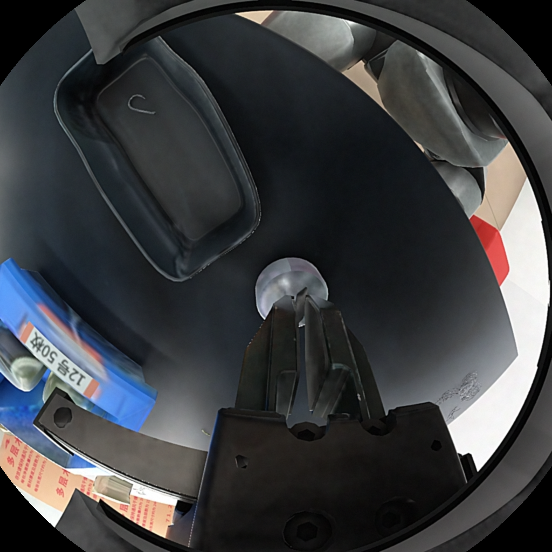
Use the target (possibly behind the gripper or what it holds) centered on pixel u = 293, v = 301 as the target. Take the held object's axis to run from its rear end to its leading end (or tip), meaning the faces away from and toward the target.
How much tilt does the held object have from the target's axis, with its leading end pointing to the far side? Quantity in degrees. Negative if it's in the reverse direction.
21

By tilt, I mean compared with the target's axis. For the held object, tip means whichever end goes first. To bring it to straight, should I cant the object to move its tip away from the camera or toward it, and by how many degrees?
Tip toward the camera, 21°

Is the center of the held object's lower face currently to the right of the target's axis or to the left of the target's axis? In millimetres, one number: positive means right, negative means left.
2.6

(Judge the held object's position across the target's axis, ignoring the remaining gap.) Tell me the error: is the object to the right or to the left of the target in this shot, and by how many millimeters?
To the right, 2.6 millimeters
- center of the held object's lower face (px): [300, 305]
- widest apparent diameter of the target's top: 71 px
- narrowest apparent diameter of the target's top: 59 px
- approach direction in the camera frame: [-0.12, -0.45, 0.89]
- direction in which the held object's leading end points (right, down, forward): [0.02, -0.13, 0.99]
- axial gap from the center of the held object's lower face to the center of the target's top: 4.6 mm
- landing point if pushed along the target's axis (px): [298, 300]
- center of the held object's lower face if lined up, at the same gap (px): [295, 306]
